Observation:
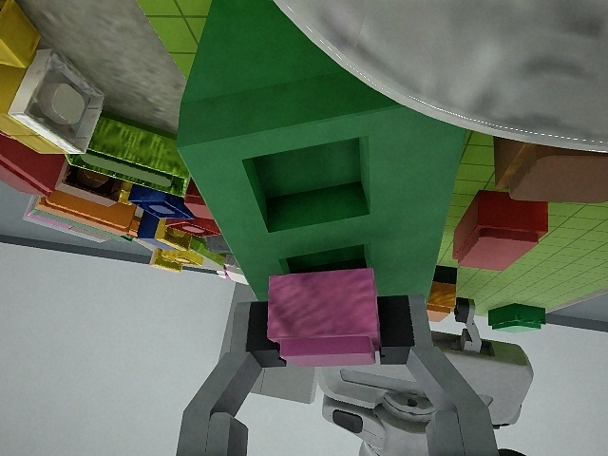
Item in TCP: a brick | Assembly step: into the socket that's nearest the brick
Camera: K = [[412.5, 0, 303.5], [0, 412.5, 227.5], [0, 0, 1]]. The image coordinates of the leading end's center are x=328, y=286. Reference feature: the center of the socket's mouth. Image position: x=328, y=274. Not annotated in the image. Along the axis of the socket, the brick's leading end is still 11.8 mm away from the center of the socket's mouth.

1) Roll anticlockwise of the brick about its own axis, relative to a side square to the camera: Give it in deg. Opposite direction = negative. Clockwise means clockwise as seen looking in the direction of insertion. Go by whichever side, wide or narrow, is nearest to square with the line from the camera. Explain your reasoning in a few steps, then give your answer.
Across its leading end, its midline runs from x=282, y=290 to x=375, y=283
Square to the camera, that would run from x=280, y=287 to x=375, y=285
So it's rolled about 9° anticlockwise
=> 9

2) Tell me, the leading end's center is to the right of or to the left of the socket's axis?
left

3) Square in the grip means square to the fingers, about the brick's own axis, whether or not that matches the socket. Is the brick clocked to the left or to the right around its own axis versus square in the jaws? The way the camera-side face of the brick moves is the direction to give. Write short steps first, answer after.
Across its leading end, its midline runs from x=282, y=290 to x=375, y=283
Square in the fingers, that would run from x=281, y=288 to x=376, y=284
So it's rolled about 5° to the left
=> left

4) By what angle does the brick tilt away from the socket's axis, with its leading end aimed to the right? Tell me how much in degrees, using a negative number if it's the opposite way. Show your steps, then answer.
Leading end at x=328, y=286
20 mm back along its center line: x=330, y=348
If it were straight, that would be at x=338, y=344
The difference has a component of 8.7 px to the left
At about 3.23 px/mm, that's 8.7 / 3.23 = 2.7 mm
Its tail end leans asin(2.7 / 20) = 8° that way, so its leading end points to the right
=> 8

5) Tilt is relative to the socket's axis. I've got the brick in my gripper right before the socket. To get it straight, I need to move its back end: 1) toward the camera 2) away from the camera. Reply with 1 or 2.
1

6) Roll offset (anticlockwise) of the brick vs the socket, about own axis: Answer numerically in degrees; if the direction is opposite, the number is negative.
5

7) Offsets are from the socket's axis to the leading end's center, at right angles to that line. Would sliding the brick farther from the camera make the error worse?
No

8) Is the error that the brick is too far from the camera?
No

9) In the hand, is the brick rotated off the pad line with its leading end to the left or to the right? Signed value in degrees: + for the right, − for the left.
0

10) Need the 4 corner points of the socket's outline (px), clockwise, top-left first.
x=278, y=259, x=371, y=242, x=371, y=286, x=293, y=300

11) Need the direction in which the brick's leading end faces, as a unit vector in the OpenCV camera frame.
[-0.01, -0.90, 0.43]

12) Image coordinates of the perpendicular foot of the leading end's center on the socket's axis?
x=333, y=302

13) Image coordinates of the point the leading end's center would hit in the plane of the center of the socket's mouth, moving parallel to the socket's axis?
x=322, y=257
